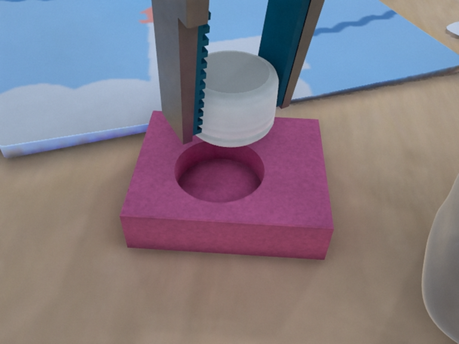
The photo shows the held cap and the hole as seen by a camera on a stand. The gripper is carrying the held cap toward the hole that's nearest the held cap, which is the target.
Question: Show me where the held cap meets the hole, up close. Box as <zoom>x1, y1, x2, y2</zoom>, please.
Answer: <zoom>110, 60, 320, 270</zoom>
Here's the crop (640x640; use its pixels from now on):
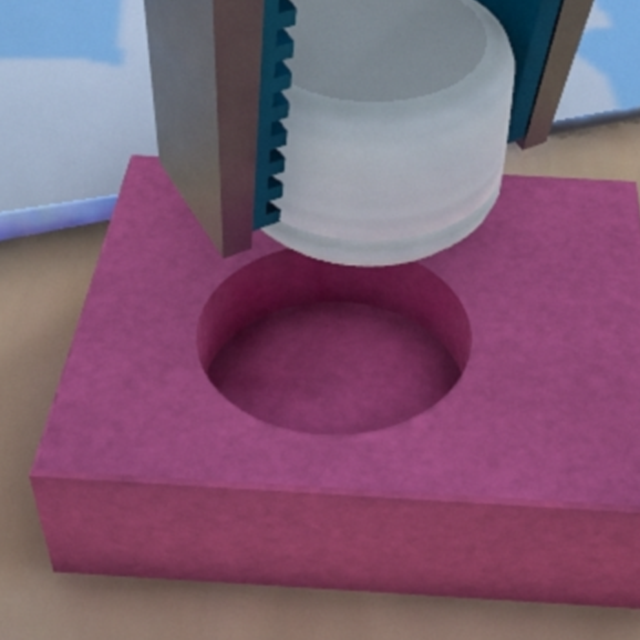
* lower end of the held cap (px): [365, 188]
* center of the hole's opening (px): [334, 331]
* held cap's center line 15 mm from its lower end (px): [368, 85]
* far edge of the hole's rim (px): [336, 242]
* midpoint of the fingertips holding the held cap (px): [358, 145]
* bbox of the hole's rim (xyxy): [195, 243, 471, 434]
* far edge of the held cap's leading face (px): [365, 113]
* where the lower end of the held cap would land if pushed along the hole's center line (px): [363, 285]
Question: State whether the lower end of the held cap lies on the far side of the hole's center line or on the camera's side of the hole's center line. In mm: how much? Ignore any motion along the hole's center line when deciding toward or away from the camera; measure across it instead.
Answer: 8.8 mm to the far side
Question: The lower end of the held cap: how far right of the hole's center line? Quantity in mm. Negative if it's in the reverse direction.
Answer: 3.7
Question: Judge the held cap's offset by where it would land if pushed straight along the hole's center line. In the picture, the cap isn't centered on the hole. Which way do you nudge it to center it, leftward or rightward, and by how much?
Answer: Leftward, 3.7 mm
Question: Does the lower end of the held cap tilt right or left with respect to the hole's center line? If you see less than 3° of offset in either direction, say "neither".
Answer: neither
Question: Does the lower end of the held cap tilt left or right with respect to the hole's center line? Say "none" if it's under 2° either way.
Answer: none
